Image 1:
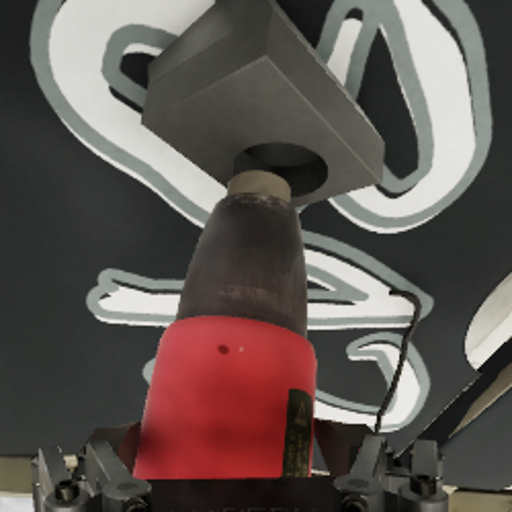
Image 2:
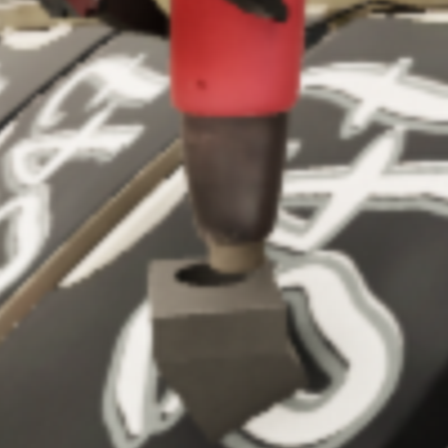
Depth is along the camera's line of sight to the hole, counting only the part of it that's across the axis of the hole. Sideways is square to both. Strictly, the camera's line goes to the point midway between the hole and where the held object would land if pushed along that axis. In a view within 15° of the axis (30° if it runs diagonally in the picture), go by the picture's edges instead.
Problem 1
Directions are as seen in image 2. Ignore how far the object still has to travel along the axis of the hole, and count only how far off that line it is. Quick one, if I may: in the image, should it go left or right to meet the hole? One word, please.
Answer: left
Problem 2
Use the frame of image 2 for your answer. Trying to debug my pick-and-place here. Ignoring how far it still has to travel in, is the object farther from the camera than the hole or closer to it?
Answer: Farther
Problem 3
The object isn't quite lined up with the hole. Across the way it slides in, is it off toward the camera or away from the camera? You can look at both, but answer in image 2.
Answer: away
